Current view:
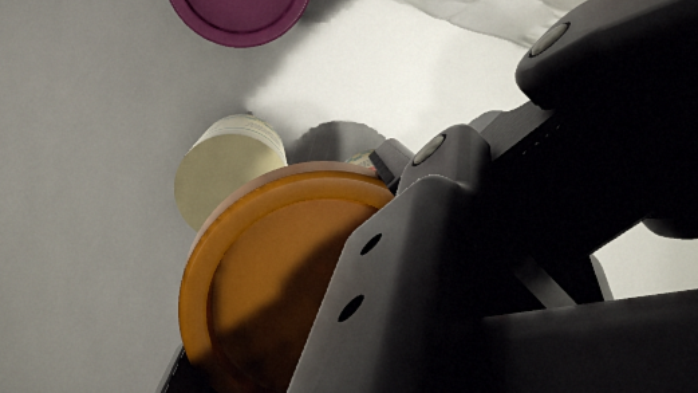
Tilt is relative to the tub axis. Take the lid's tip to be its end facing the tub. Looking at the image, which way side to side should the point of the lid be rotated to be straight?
Right
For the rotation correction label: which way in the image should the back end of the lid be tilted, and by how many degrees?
Left, 4°
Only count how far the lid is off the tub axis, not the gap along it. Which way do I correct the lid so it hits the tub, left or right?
left
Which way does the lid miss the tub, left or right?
right
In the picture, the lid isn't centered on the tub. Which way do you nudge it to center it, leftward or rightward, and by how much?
Leftward, 24.1 mm
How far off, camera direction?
21.5 mm too close to the camera.
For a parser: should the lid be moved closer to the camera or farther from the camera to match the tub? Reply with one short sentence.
It should be moved farther from the camera.
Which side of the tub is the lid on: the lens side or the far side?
the lens side
